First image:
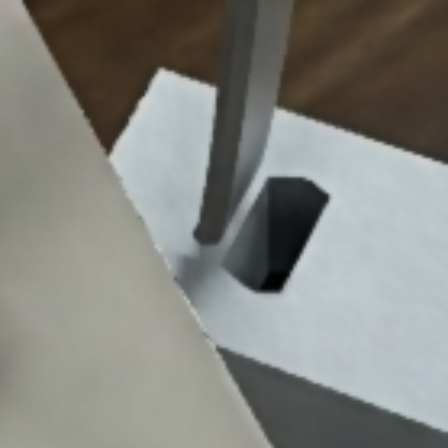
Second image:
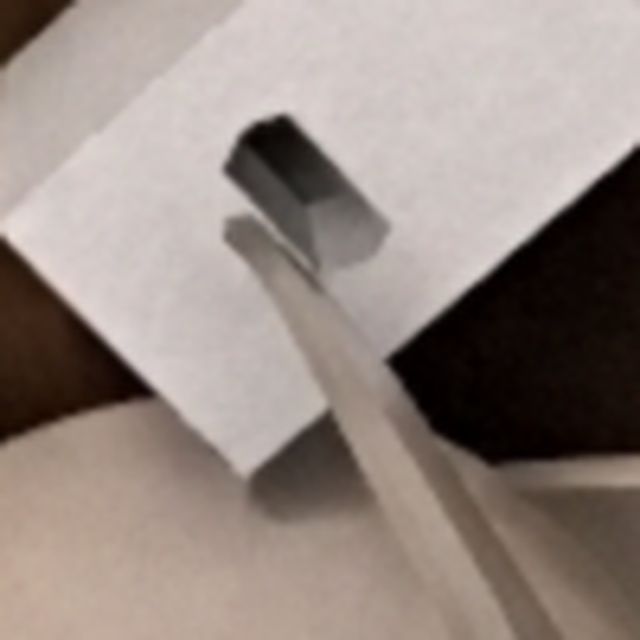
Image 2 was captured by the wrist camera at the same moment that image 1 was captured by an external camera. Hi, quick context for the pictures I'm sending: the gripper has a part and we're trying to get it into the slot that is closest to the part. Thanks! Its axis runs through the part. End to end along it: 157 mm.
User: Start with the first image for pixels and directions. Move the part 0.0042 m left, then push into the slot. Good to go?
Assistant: No. That move goes the wrong way. Tilt the part's tail end 5° left and 4° farther from the camera, pivoting on its leading end. Move the part 0.0042 m right. Then guide it straight in.
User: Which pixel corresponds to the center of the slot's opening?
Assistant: [274, 232]
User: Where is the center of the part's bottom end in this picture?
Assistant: [225, 205]
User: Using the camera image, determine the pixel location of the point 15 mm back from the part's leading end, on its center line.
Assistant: [237, 111]
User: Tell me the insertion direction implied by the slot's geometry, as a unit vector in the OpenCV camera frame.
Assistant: [0.14, 0.57, 0.81]
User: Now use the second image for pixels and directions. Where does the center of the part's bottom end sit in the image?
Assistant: [276, 264]
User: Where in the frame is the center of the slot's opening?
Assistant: [306, 197]
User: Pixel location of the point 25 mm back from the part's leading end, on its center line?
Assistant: [341, 376]
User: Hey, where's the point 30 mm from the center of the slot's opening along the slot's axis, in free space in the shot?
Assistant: [343, 349]
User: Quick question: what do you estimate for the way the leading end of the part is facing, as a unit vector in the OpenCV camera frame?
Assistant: [-0.13, -0.33, 0.93]
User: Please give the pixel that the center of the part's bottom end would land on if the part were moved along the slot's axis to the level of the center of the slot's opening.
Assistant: [273, 248]
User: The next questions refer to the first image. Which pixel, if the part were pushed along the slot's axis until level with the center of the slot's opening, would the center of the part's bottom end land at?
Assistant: [226, 227]
